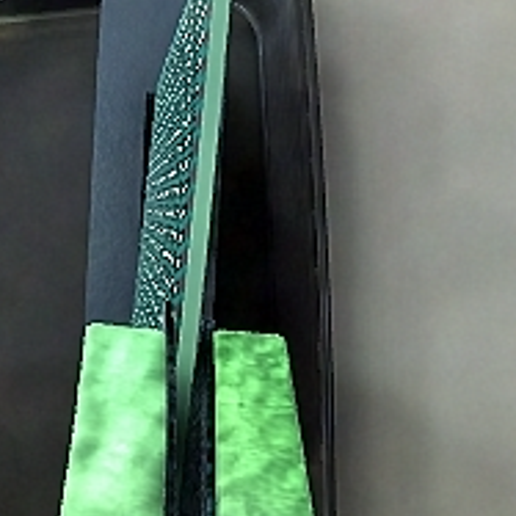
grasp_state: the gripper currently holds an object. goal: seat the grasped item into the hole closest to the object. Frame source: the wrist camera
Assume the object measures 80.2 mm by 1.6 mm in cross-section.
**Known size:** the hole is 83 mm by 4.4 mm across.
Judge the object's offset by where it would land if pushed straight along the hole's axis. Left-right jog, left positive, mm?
-1.4 mm
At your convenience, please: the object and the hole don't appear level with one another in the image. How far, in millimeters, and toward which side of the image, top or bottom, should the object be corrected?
Toward the bottom, 2.6 mm
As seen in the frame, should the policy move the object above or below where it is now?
Below
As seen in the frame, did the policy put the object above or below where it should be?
Above
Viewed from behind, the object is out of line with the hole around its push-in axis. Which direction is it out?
Clockwise
